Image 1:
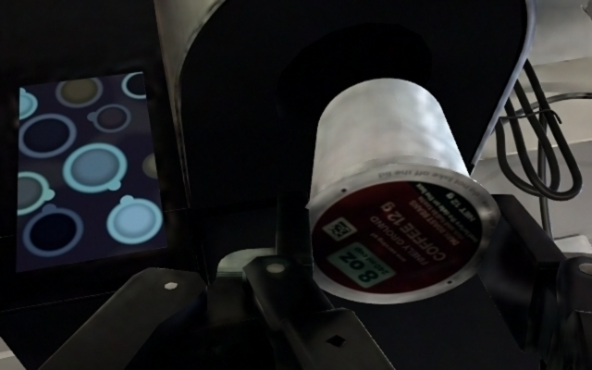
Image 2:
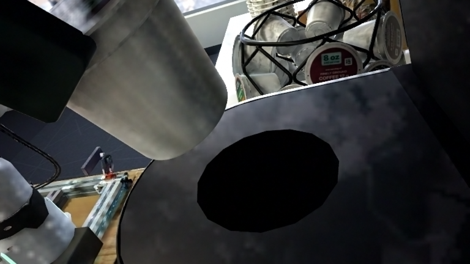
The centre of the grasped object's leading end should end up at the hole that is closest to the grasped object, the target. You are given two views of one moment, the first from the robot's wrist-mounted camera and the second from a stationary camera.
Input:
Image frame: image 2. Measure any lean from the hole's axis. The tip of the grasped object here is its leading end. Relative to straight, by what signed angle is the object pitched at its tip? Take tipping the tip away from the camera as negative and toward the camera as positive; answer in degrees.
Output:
-9°

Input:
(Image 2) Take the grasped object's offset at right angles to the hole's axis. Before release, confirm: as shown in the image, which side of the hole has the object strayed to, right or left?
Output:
Left

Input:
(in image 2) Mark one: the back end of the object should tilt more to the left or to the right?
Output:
right
